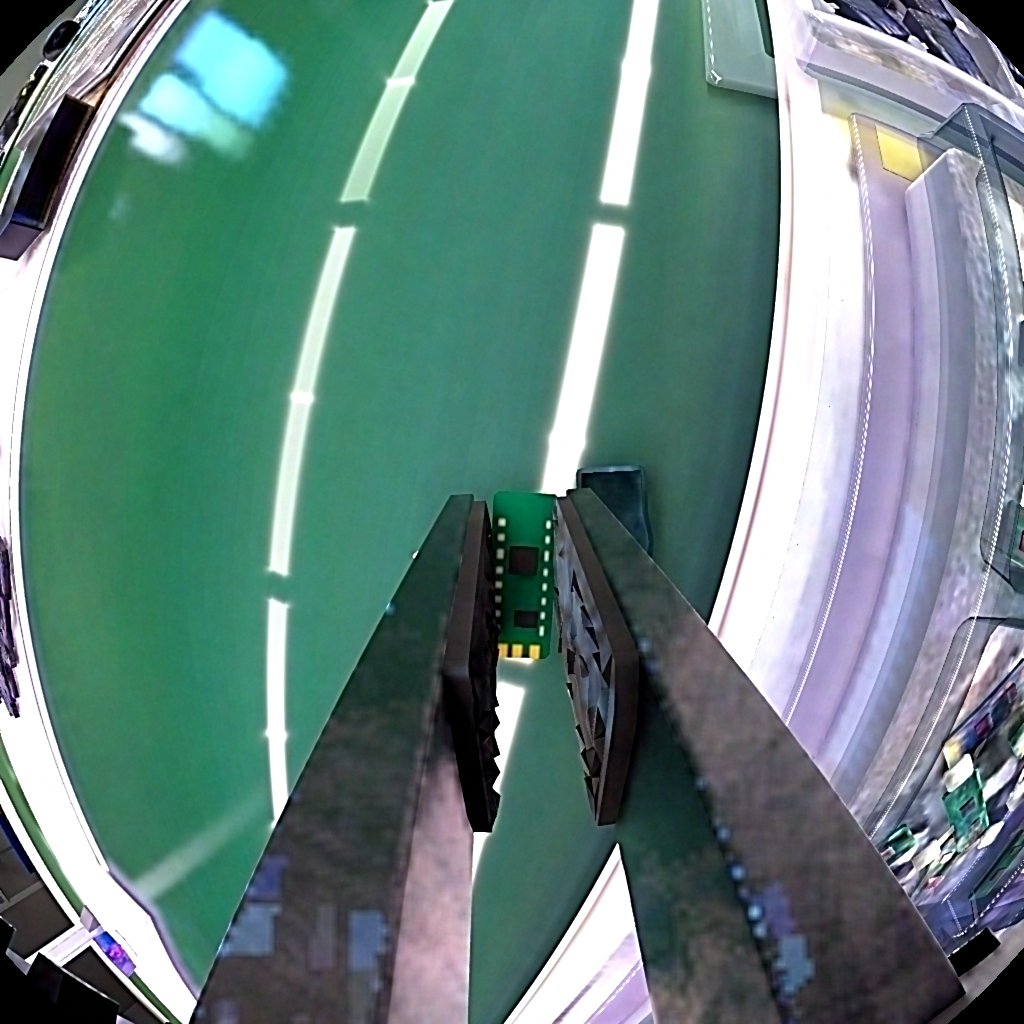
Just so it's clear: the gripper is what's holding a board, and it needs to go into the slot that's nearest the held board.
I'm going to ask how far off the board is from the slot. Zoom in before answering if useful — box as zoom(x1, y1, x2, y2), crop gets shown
zoom(450, 420, 780, 750)
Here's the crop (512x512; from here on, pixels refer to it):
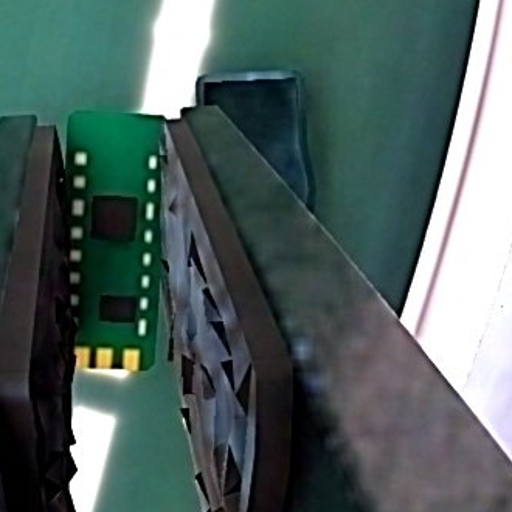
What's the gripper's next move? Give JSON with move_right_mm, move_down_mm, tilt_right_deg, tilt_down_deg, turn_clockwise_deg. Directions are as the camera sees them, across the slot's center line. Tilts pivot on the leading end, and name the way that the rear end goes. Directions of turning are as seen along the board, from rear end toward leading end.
{"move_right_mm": 14.8, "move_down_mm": -2.4, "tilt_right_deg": -14, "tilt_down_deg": 3, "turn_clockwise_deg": 0}
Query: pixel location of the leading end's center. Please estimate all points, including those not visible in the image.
(111, 242)
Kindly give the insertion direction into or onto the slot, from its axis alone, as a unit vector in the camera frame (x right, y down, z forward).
[0.25, -0.09, 0.97]
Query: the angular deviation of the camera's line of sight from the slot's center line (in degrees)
9°
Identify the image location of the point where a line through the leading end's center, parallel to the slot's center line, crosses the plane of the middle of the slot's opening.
(149, 205)
